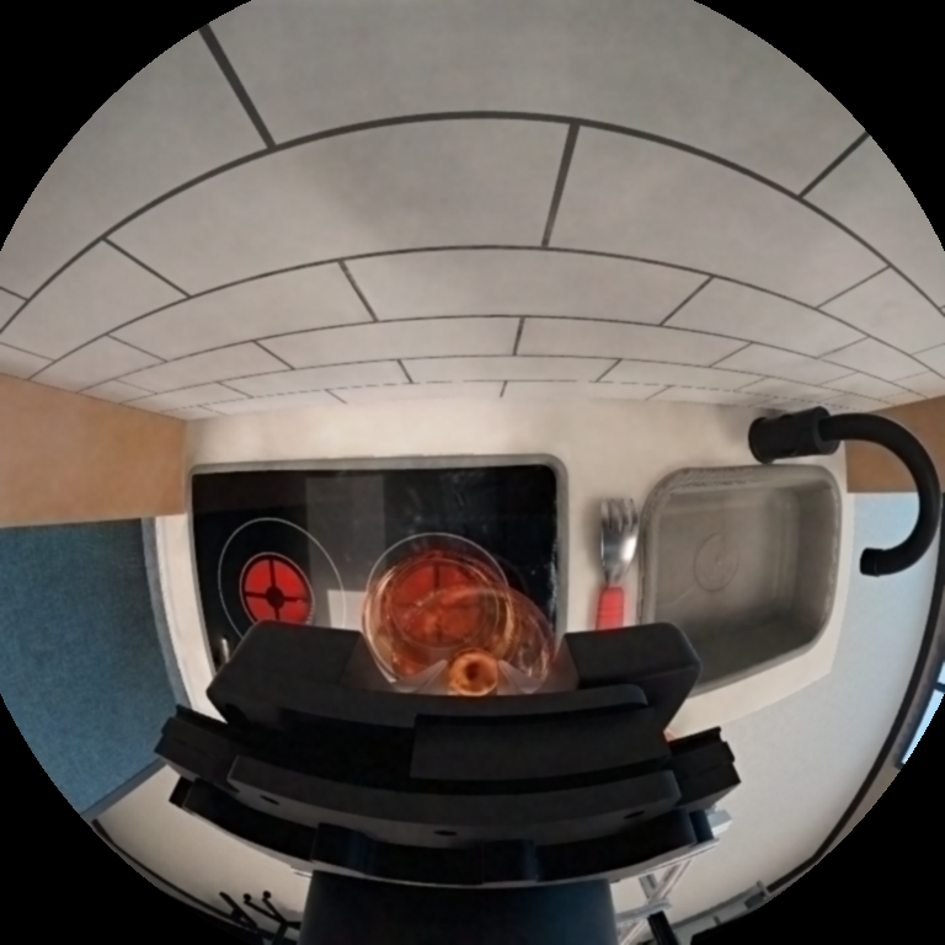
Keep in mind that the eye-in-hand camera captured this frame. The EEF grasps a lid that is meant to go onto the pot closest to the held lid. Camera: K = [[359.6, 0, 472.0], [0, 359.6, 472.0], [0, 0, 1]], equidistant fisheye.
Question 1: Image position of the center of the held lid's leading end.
[473, 659]
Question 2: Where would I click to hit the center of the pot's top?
[439, 627]
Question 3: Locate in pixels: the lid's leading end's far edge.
[463, 730]
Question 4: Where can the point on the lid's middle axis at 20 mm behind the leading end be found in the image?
[472, 671]
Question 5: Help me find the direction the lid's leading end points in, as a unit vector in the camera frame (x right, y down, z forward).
[0.02, 0.24, 0.97]
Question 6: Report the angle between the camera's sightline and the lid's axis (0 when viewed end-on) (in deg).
16°
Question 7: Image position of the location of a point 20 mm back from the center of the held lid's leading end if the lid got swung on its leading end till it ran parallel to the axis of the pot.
[473, 678]
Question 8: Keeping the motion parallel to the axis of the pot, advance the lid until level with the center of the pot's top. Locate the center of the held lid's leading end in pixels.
[473, 643]
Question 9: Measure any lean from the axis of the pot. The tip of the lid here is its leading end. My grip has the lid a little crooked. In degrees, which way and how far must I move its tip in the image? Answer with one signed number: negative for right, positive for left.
2°
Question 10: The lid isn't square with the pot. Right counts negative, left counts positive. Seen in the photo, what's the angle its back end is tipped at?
2°
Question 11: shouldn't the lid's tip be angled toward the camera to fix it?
yes
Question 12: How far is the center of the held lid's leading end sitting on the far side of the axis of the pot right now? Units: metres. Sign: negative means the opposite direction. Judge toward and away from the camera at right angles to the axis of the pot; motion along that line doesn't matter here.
0.008
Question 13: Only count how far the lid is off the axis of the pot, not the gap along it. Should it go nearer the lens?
Yes
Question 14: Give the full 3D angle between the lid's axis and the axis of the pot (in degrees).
12°
